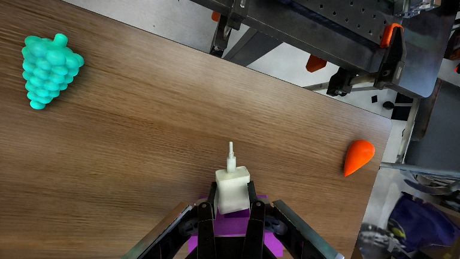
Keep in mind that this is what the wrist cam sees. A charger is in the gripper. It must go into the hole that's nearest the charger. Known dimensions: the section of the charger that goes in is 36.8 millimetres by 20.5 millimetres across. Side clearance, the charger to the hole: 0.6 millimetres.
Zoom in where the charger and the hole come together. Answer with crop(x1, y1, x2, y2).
crop(170, 130, 290, 250)
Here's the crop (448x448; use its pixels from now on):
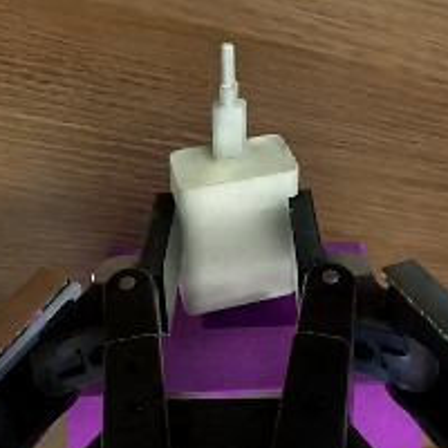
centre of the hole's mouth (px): [256, 306]
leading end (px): [235, 302]
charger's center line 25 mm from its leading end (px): [234, 242]
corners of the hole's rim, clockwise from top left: [200, 289], [307, 285], [317, 324], [199, 329]
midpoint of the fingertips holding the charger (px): [233, 213]
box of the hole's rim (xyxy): [199, 285, 317, 329]
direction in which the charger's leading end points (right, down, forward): [0.02, 0.93, 0.36]
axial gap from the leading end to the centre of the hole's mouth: 3 mm
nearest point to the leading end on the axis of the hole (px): [256, 298]
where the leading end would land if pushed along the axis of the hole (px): [235, 309]
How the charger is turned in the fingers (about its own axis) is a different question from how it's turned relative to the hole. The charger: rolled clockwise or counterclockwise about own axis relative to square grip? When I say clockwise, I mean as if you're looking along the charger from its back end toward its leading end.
counterclockwise
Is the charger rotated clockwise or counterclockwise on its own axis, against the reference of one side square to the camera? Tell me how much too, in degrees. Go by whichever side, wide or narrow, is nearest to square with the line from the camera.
counterclockwise, 14 degrees
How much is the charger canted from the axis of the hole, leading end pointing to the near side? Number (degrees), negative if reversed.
-13
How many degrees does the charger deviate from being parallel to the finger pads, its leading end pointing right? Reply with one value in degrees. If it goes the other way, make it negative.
-1
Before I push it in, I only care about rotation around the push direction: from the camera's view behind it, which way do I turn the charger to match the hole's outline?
Clockwise
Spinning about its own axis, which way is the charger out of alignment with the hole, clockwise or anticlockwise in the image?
It's out anticlockwise.
